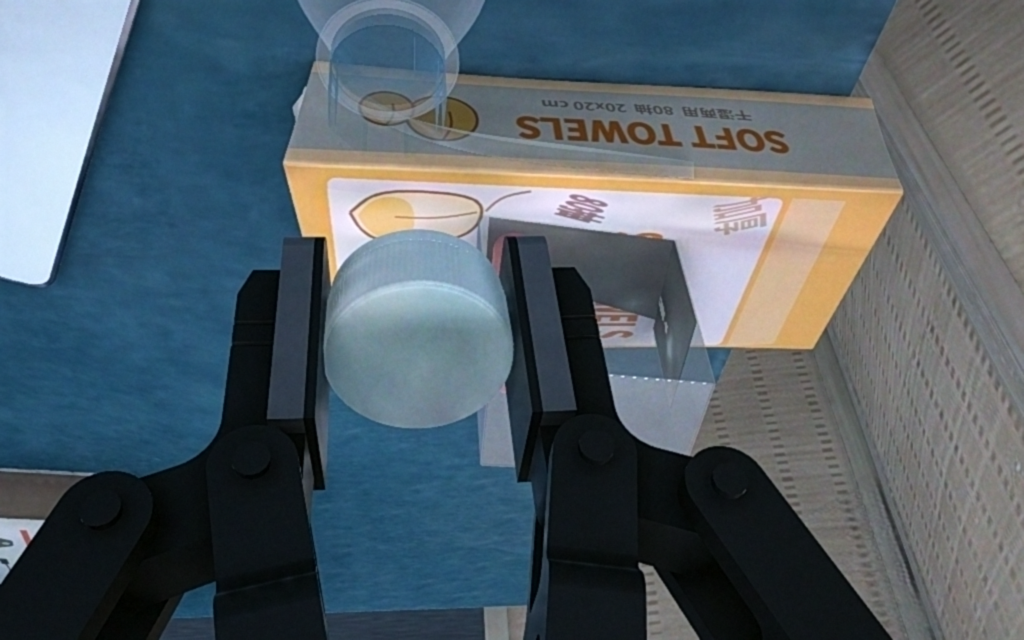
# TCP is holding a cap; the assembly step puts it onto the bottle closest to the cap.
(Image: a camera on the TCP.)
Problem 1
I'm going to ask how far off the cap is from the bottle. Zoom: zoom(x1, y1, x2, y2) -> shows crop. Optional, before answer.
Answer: zoom(110, 0, 610, 500)
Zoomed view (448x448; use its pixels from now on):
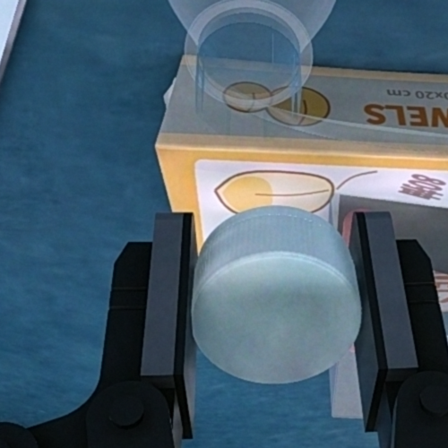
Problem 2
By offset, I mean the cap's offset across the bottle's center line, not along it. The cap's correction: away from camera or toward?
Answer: Toward the camera.
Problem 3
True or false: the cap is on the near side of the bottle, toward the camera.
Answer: False
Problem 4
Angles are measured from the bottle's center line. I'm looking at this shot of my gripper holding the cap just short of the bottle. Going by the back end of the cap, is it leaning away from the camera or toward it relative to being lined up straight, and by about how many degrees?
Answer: Toward the camera, 14°
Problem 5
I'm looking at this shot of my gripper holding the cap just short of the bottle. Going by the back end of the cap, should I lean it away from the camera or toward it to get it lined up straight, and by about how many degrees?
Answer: Away from the camera, 14°
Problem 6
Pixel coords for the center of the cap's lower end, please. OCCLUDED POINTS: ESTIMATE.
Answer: (275, 270)
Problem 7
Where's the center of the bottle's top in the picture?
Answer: (248, 101)
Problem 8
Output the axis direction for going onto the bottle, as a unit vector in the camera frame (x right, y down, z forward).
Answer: [-0.07, -0.78, 0.62]
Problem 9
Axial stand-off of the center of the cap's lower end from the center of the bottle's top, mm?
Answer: 49 mm
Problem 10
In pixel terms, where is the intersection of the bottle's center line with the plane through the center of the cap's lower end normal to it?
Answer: (245, 261)
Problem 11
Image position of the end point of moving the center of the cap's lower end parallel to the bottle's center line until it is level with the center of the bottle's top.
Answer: (273, 112)
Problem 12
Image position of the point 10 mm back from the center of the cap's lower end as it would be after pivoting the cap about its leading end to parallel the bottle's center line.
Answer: (275, 311)
